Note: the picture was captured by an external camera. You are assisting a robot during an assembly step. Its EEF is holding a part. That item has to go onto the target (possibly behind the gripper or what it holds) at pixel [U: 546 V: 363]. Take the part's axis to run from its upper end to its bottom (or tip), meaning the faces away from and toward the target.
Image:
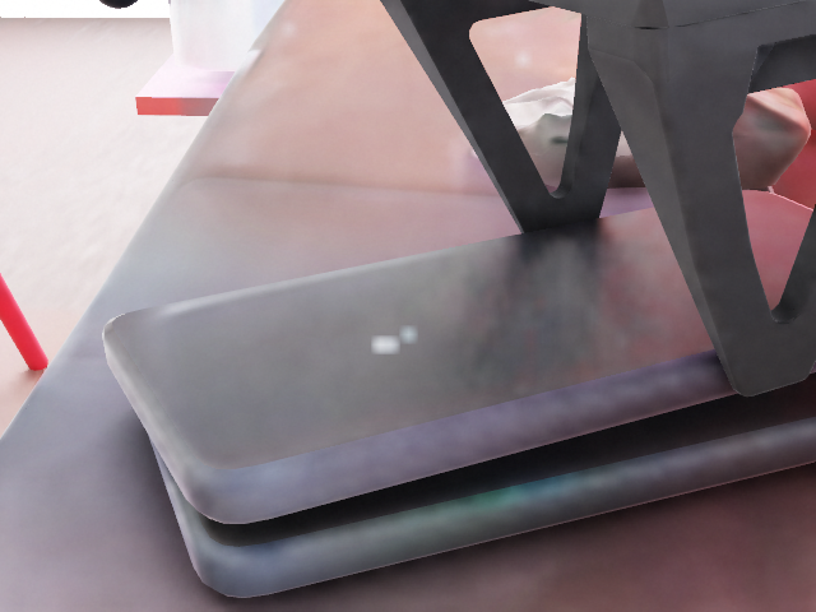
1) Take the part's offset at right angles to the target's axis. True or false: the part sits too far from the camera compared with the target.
False
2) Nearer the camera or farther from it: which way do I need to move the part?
Farther from it.
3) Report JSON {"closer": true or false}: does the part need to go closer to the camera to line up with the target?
{"closer": false}
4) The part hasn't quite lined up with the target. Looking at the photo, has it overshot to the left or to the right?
It has overshot to the left.
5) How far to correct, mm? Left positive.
-3.2 mm
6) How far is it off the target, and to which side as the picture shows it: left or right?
3.2 mm to the left
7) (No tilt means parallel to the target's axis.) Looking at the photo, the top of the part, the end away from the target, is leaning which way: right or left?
left
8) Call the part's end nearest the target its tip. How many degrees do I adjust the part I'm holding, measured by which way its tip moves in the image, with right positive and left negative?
-4°
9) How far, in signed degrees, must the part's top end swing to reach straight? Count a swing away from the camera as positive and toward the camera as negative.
-6°
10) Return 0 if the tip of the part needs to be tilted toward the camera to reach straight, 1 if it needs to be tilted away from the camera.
1
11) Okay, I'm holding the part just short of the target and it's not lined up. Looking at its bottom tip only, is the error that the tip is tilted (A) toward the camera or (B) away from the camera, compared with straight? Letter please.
A
